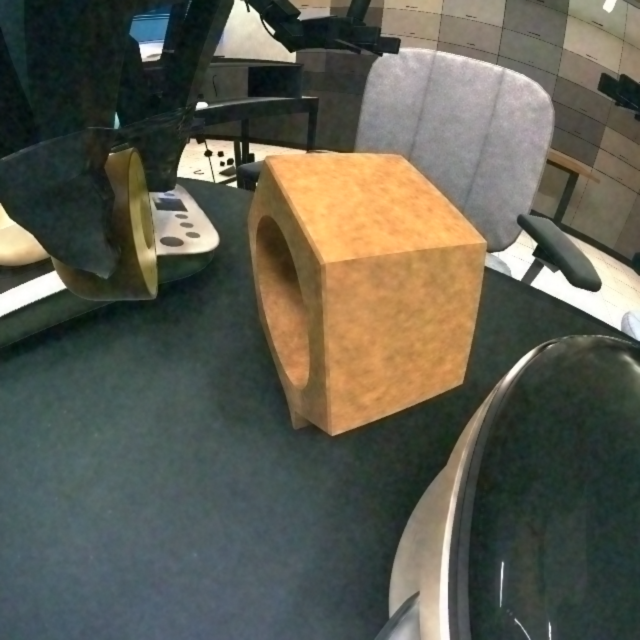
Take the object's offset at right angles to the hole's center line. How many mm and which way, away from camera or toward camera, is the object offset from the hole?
7.8 mm away from the camera.
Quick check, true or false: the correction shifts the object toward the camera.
True
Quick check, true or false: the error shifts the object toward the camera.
False
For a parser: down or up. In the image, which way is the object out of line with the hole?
up
